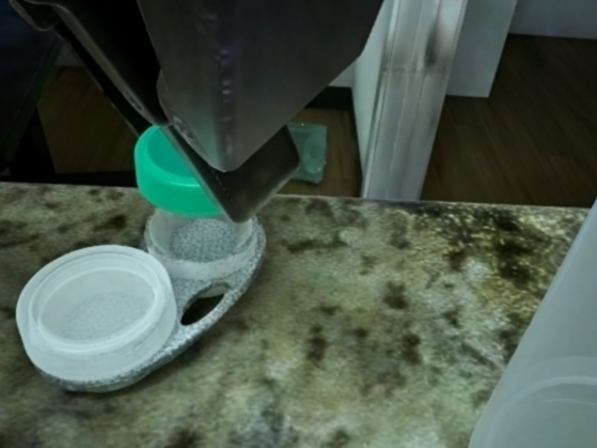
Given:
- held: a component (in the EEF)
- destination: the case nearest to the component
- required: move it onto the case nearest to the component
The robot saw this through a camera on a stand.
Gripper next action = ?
Swing the component's rear end 3° away from the camera, pivoting on its leading end. Shift the component 1.4 mm left and 5.1 mm towards the camera. Then push it straight on.
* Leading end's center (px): (203,173)
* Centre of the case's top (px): (201,224)
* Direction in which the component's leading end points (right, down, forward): [-0.09, 0.73, 0.68]
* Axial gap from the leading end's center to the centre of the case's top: 11.8 mm
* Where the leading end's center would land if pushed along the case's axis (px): (206,210)
